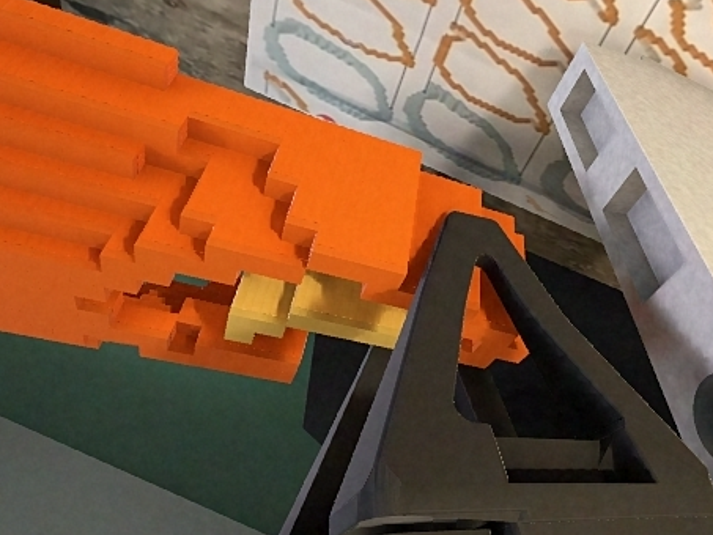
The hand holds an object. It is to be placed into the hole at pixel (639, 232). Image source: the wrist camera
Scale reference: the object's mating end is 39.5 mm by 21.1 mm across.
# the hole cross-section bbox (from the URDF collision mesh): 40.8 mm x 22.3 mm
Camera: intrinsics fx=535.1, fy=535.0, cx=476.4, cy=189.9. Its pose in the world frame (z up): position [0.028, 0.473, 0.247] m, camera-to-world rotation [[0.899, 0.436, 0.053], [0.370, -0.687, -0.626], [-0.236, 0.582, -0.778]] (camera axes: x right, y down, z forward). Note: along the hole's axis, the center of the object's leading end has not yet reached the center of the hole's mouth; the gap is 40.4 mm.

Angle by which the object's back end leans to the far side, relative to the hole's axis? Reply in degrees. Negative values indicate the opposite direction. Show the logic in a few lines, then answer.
If it were straight, the object would be seen about 62° from end-on
It's seen about 66° from end-on
Its back end leans 66 - 62 = 4° to the far side, so its leading end points to the near side
Answer: 4
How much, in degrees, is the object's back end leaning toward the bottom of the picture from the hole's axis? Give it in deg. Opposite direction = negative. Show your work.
Leading end at (522, 295)
50 mm back along its center line: (355, 252)
If it were straight, that would be at (352, 278)
The difference has a component of 25.4 px toward the top of the picture
At about 3.82 px/mm, that's 25.4 / 3.82 = 6.6 mm
Its back end leans asin(6.6 / 50) = 8° that way, so its leading end points toward the bottom of the picture
Answer: -8
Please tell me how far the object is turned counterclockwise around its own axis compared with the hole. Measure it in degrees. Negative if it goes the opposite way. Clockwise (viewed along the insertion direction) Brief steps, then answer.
Across its leading end, its midline runs from (519, 242) to (524, 358)
Matched to the hole, that would run from (517, 244) to (527, 355)
So it's rolled about 4° clockwise
Answer: -4
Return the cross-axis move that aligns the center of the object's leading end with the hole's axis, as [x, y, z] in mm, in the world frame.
[-7.5, 15.3, -16.7]
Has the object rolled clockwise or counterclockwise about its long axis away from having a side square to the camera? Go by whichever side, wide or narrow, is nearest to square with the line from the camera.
Counterclockwise
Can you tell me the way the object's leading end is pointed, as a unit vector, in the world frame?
[0.96, -0.03, -0.27]
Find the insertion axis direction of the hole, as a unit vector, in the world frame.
[0.91, 0.00, -0.41]
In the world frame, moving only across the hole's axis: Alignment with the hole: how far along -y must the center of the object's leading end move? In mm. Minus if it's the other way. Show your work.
Move toward the bottom of the picture ≈ -23.8 mm, along [0.31, -0.66, 0.69]
Move to the far side ≈ 0.6 mm, along [-0.27, -0.75, -0.60]
y: -23.8 × -0.66 + 0.6 × -0.75 = 15.3 mm
Answer: -15.3
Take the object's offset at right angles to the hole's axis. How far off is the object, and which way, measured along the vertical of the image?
23.8 mm toward the bottom
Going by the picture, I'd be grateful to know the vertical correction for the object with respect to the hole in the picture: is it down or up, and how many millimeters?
Up, 23.8 mm
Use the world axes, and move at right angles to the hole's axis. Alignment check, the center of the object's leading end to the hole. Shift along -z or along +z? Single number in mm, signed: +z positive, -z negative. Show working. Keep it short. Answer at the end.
Move toward the bottom of the picture ≈ -23.8 mm, along [0.31, -0.66, 0.69]
Move to the far side ≈ 0.6 mm, along [-0.27, -0.75, -0.60]
z: -23.8 × 0.69 + 0.6 × -0.6 = -16.8 mm
Answer: -16.8
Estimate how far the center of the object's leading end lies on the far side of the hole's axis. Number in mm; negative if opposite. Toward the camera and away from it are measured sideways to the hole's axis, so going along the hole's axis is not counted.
-0.6
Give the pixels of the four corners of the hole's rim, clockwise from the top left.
(635, 166), (686, 262), (642, 304), (602, 209)
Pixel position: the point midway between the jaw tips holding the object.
(447, 248)
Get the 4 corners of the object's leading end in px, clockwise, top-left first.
(524, 235), (531, 352), (518, 363), (514, 248)
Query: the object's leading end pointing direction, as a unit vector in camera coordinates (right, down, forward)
[0.92, 0.29, 0.28]
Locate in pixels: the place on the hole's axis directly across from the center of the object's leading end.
(530, 215)
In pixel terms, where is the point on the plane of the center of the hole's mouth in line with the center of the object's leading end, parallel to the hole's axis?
(633, 306)
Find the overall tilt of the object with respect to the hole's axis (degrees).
9 degrees
